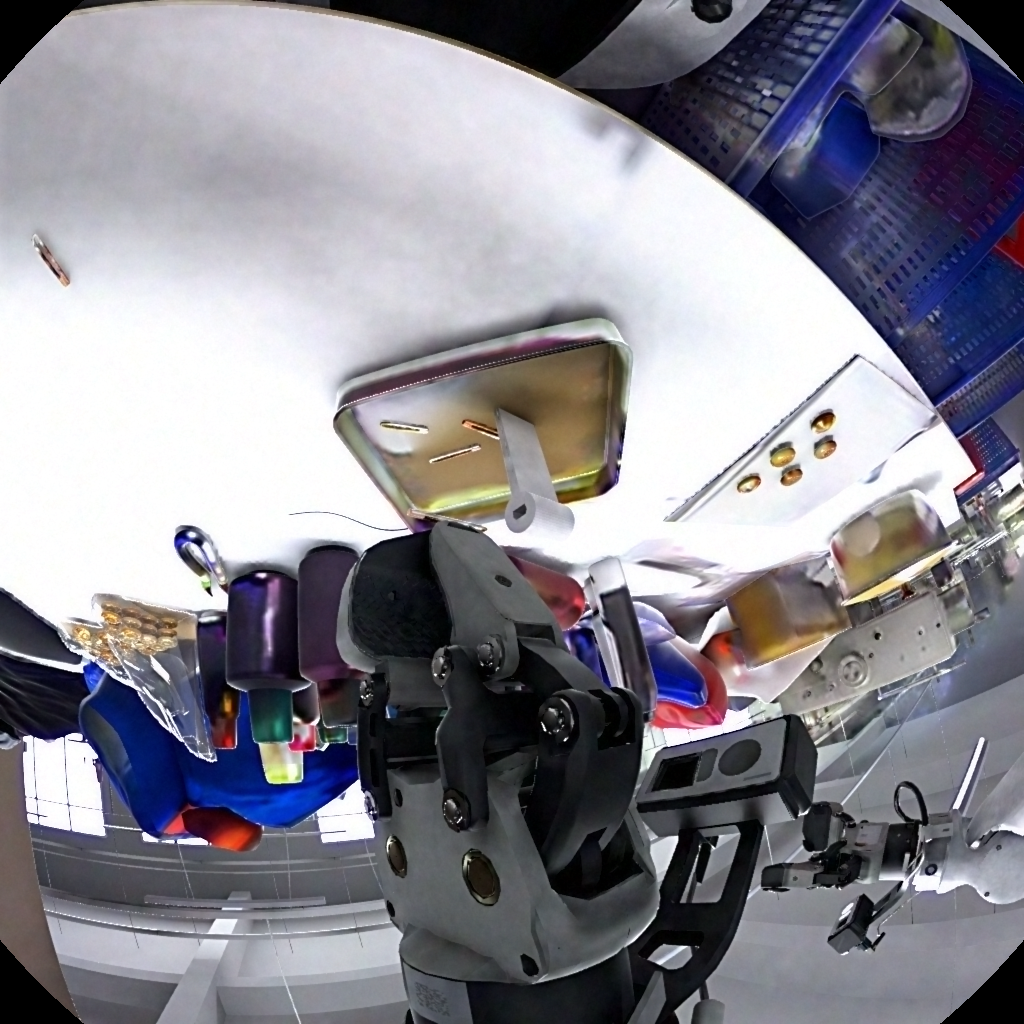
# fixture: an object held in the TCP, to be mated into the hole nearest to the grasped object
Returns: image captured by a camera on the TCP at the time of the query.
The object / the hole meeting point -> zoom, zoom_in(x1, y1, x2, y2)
zoom_in(380, 440, 540, 600)
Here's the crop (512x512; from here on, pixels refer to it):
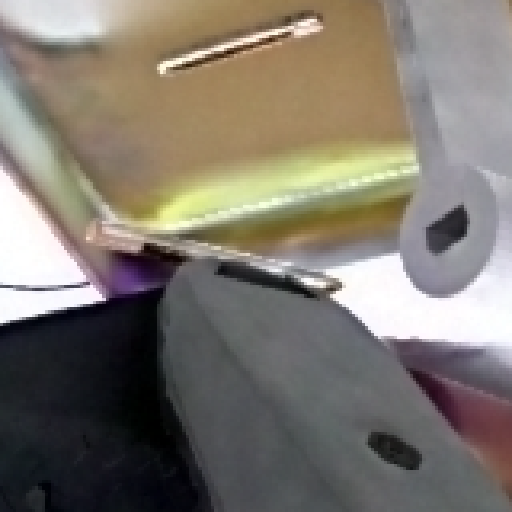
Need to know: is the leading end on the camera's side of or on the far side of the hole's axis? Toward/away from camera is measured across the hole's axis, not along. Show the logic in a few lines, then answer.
Leading end at (340, 289), hole at (447, 231)
Gap along the axis ≈ 18.5 mm
Pushed straight in, it lands at (463, 319)
Its miss has a component of 39.0 px towards the camera
Scale that way ≈ 6.22 px/mm
Offset = 39.0 / 6.22 = 6.3 mm
So: camera's side
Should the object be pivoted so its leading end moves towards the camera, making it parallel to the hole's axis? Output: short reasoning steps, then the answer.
Leading end at (340, 289)
20 mm back along its center line: (173, 250)
If it were straight, that would be at (184, 251)
The difference has a component of 11.6 px away from the camera
At about 5.88 px/mm, that's 11.6 / 5.88 = 2.0 mm
Its rear end leans asin(2.0 / 20) = 6° that way, so its leading end points towards the camera
So: no
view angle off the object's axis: 55°
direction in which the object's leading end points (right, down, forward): [0.77, 0.21, 0.61]
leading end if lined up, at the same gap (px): (326, 195)
